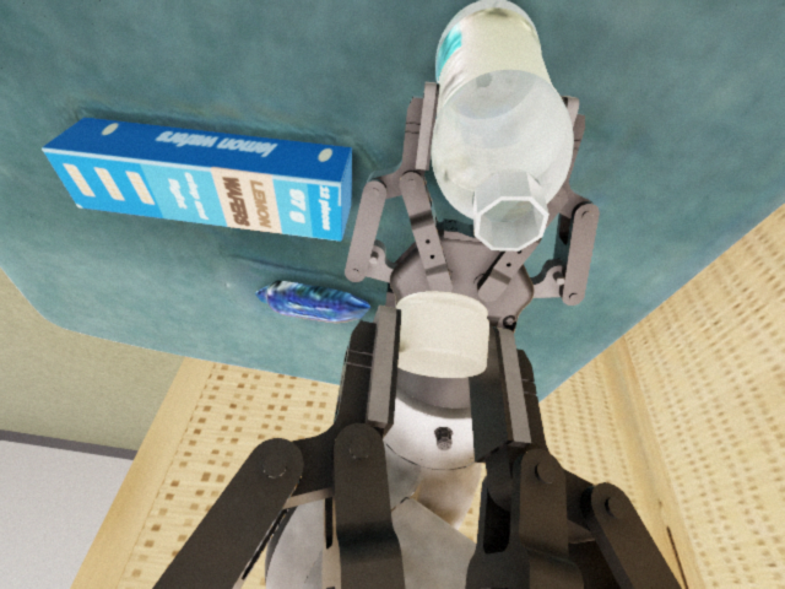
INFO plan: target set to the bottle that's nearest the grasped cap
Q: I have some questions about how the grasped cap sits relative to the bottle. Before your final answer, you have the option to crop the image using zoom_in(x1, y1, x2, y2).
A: zoom_in(260, 90, 620, 450)
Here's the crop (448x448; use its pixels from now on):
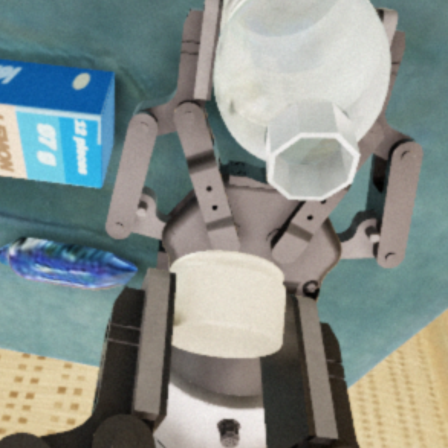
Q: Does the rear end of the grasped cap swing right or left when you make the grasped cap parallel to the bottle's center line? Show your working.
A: Leading end at (226, 274)
10 mm back along its center line: (223, 310)
If it were straight, that would be at (225, 305)
The difference has a component of 3.3 px left
At about 3.92 px/mm, that's 3.3 / 3.92 = 0.8 mm
Its rear end leans asin(0.8 / 10) = 5° that way, so its leading end points right
=> right
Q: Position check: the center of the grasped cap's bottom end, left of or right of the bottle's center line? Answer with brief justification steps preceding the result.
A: Leading end at (226, 274), bottle at (312, 168)
Gap along the axis ≈ 29.2 mm
Pushed straight on, it lands at (227, 200)
Its miss has a component of 86.6 px left
Scale that way ≈ 3.5 px/mm
Offset = 86.6 / 3.5 = 24.7 mm
=> left
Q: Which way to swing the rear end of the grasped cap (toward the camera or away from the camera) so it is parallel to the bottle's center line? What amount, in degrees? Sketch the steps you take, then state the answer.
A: If it were straight, the grasped cap would be seen about 51° from end-on
It's seen about 67° from end-on
Its rear end leans 67 - 51 = 16° away from the camera, so its leading end points toward the camera
=> 16 deg toward
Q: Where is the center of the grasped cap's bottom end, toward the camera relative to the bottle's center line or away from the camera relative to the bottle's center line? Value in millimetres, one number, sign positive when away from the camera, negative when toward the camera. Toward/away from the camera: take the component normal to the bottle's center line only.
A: +9.2
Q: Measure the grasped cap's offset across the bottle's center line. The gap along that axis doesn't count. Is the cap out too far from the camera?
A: Yes
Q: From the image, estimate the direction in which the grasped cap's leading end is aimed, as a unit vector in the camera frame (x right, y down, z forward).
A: [0.12, -0.90, 0.42]
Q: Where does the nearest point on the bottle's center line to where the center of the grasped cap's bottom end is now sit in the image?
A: (324, 245)
